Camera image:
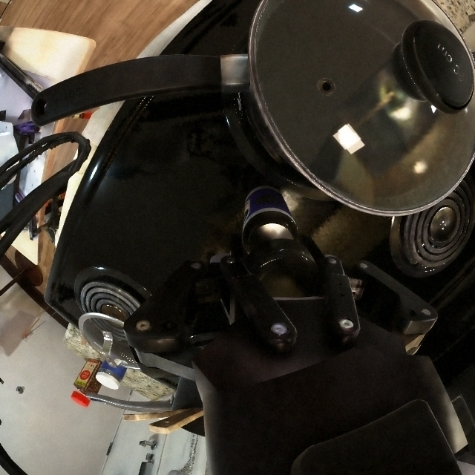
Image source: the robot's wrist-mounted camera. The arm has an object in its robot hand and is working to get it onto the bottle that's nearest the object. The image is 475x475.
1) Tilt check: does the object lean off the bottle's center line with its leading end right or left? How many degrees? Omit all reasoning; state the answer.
Left, 5°
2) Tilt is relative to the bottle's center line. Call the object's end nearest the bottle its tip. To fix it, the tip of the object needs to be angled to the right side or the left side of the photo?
It needs to be angled to the right side.
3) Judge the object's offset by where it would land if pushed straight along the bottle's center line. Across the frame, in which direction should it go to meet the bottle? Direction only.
left
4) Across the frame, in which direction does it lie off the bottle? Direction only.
right
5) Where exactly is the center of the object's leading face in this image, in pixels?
[278, 269]
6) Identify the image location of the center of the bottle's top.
[271, 244]
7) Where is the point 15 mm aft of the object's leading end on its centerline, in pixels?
[282, 285]
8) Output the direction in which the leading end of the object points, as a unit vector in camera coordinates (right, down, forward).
[-0.04, -0.45, 0.89]
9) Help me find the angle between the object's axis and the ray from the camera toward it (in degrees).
37°
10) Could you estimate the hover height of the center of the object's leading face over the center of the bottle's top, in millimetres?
34.0 mm
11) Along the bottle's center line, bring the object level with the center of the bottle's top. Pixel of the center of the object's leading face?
[273, 244]
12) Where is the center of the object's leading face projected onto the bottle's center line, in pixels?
[275, 269]
